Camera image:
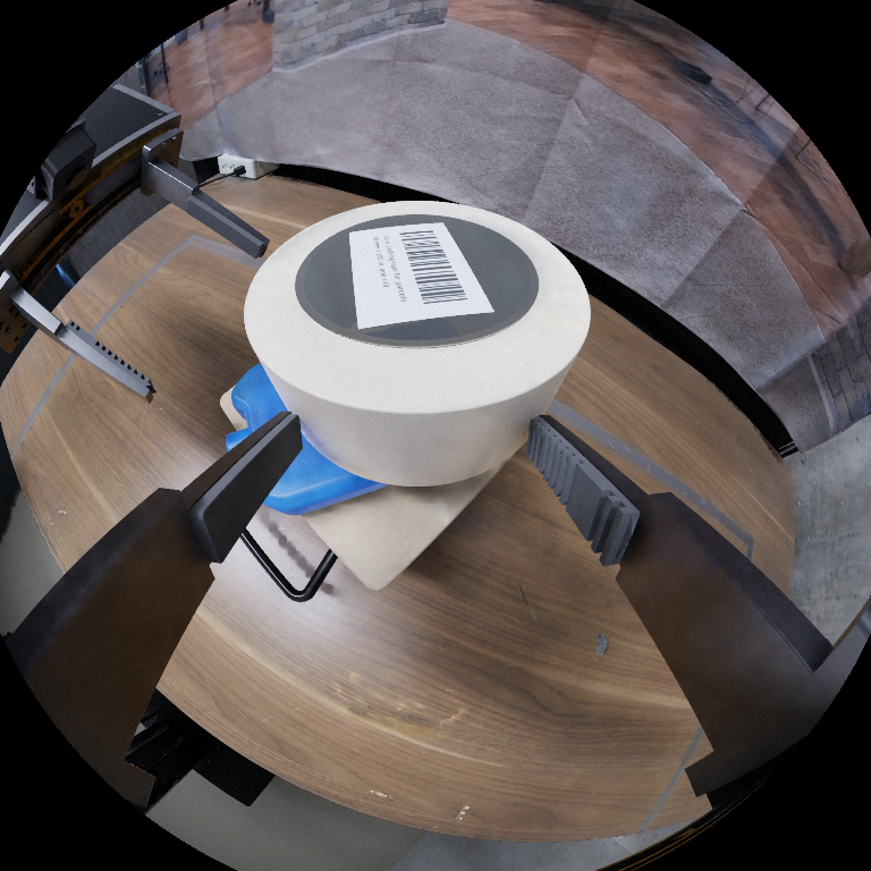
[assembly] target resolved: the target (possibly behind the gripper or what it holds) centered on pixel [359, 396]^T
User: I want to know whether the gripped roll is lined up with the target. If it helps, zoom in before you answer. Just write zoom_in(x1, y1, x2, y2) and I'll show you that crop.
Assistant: zoom_in(100, 50, 610, 560)
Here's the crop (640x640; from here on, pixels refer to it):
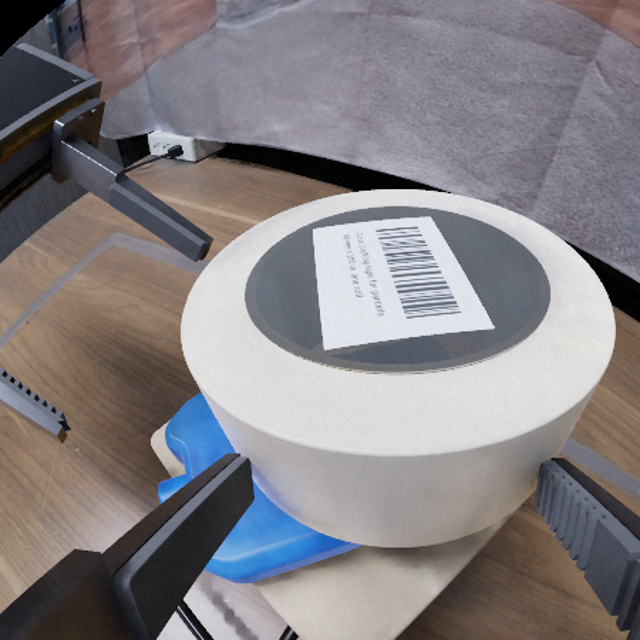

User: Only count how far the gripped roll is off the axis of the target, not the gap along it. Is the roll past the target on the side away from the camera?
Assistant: Yes

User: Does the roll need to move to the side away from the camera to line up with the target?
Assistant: No

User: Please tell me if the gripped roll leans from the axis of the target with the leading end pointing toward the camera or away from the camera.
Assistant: toward

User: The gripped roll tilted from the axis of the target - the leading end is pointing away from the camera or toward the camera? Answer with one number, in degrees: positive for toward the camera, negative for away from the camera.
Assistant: 6

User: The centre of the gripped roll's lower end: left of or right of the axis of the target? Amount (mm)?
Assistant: right, 25.1 mm

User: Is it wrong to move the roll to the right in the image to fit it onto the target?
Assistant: Yes
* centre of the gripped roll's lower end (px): [397, 384]
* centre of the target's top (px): [326, 434]
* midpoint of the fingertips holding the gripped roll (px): [395, 479]
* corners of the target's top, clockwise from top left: [163, 403], [435, 332], [508, 473], [192, 578]
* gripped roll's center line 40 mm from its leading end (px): [397, 289]
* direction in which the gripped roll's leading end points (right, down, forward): [-0.04, 0.47, 0.88]
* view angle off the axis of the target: 29°
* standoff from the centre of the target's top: 27.3 mm
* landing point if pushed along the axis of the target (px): [389, 423]
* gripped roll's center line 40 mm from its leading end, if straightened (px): [416, 300]
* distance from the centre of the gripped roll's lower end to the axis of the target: 26.1 mm
